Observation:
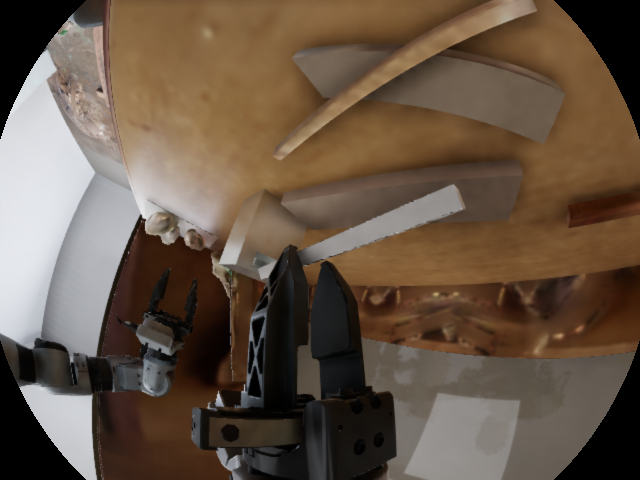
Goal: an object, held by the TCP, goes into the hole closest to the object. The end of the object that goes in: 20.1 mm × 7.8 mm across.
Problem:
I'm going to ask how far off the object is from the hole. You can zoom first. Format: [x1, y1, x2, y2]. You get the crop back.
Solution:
[220, 200, 350, 330]
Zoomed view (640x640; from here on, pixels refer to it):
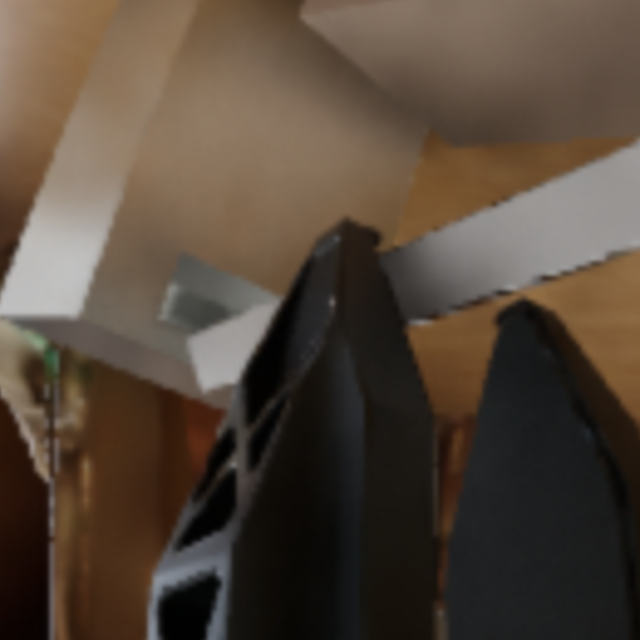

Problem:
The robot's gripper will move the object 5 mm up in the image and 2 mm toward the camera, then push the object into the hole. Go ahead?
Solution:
Not yet. Swing the object's tail end 11 deg down in the image and 3 deg away from the camera, pivoting on its leading end. Twist it 33 deg clockwise, as seen from its tail end. Then make that move, and guide it straight in.

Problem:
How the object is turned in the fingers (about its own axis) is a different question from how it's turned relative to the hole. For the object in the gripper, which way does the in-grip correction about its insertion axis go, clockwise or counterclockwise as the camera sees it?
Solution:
clockwise

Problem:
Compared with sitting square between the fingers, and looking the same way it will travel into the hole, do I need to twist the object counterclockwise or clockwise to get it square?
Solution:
clockwise

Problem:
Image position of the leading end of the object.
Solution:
(252, 349)

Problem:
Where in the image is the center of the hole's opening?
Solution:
(234, 313)

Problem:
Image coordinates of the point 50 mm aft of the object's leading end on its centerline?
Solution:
(470, 268)

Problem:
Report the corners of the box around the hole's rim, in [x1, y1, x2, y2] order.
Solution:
[158, 250, 305, 372]

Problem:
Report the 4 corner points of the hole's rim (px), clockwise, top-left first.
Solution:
(181, 250), (305, 308), (285, 372), (158, 317)

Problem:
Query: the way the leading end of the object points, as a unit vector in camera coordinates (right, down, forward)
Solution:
[-0.63, 0.28, 0.72]

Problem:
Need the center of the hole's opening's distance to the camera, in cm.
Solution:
16.4 cm

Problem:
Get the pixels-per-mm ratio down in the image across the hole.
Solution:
7.0

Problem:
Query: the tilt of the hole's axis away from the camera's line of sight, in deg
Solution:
30 deg

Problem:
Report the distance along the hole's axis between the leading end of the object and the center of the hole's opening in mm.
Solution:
2 mm

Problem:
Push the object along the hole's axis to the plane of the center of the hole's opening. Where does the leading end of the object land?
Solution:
(245, 349)

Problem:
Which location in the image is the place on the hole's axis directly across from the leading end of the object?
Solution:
(241, 313)
